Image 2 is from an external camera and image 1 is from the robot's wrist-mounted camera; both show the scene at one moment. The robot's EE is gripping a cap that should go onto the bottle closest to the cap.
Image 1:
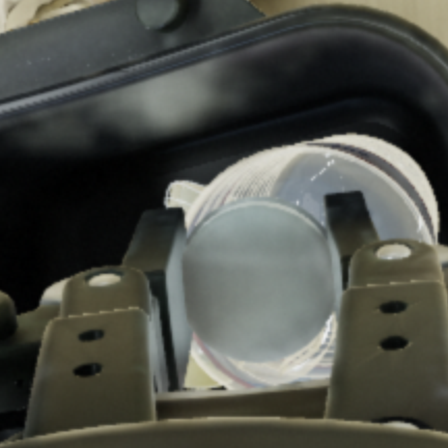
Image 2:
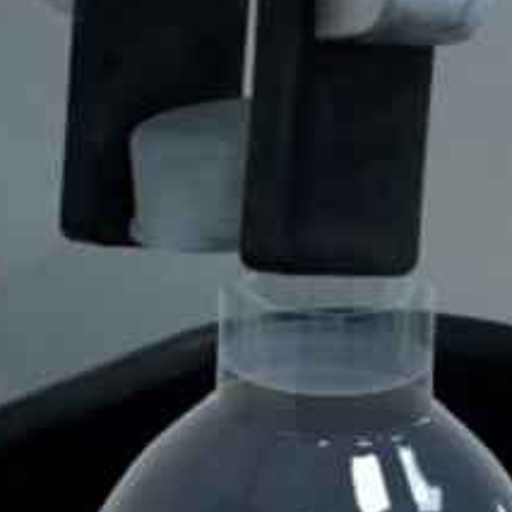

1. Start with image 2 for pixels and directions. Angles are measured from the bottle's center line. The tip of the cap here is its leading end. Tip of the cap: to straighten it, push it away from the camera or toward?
Away
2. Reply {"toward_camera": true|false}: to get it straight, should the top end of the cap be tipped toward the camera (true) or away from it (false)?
{"toward_camera": true}
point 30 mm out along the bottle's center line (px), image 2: (335,41)
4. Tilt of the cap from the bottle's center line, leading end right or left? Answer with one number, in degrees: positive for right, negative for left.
8
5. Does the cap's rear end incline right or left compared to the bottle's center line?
left
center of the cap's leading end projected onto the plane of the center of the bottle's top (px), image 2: (255,301)
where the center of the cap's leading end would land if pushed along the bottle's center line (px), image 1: (268,269)
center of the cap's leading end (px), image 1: (259,277)
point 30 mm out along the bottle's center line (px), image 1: (233,360)
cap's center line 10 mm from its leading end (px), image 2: (248,138)
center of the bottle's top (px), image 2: (327,286)
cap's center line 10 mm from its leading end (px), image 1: (257,284)
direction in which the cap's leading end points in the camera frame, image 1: [0.12, 0.15, 0.98]
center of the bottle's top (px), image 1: (266,322)
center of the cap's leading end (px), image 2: (257,222)
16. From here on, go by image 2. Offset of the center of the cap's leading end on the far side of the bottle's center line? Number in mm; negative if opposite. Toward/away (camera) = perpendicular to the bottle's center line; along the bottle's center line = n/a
-6.0
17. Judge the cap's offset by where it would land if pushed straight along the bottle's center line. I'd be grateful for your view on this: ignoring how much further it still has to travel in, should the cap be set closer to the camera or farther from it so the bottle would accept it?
farther
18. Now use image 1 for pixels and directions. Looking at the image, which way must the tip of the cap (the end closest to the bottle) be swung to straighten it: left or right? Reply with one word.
right
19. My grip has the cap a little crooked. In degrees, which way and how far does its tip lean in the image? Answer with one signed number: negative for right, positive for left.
9°
